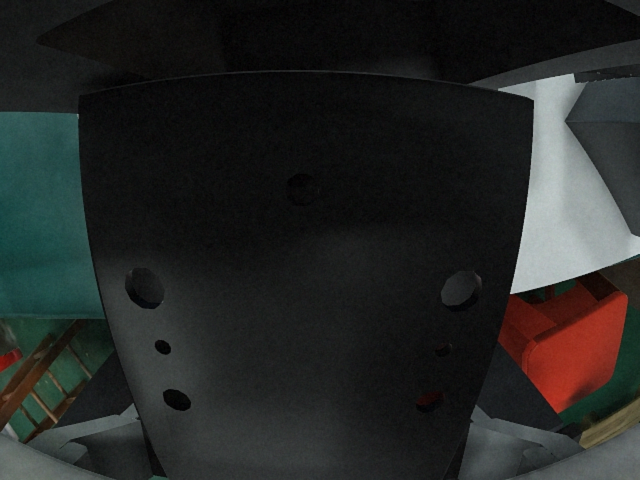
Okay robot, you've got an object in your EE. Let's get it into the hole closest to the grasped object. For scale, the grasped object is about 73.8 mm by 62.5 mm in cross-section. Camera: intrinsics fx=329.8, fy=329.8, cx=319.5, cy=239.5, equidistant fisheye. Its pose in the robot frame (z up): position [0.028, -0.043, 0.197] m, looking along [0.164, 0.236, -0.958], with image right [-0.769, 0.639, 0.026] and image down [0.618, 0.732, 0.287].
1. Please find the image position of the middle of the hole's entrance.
[357, 65]

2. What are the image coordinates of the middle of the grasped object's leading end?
[306, 105]

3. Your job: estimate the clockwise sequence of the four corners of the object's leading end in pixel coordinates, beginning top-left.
[74, 93], [537, 97], [399, 122], [216, 120]

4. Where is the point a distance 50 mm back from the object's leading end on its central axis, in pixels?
[305, 309]

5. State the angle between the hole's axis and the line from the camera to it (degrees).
77°

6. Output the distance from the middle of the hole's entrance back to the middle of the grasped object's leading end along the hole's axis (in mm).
5.1 mm

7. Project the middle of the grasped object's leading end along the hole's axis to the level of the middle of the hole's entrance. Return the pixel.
[304, 83]

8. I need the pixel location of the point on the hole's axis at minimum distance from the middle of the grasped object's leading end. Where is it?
[360, 91]

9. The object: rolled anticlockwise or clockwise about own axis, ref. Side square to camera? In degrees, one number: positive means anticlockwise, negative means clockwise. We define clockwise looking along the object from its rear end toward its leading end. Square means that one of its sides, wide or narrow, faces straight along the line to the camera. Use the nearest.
1

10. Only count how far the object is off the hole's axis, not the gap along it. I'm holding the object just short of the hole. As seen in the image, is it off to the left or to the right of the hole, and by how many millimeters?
To the left, 11.0 mm

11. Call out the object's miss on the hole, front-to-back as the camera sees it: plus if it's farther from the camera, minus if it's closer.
+13.8 mm

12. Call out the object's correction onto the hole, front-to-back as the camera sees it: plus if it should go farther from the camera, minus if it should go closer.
-13.8 mm

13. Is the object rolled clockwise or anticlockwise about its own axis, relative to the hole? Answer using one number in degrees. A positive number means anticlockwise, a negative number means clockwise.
0

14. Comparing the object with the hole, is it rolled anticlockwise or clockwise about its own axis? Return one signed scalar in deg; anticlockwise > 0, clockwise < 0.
0

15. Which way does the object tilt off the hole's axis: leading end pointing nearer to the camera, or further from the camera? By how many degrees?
further, 1°

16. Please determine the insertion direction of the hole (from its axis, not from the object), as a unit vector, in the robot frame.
[-0.56, -0.83, 0.00]

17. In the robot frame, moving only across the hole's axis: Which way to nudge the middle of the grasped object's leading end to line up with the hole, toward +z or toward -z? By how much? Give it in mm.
+z, 14.5 mm

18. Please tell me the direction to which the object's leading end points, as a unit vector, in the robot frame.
[-0.65, -0.76, 0.00]

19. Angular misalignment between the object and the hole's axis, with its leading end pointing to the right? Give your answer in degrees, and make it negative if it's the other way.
7
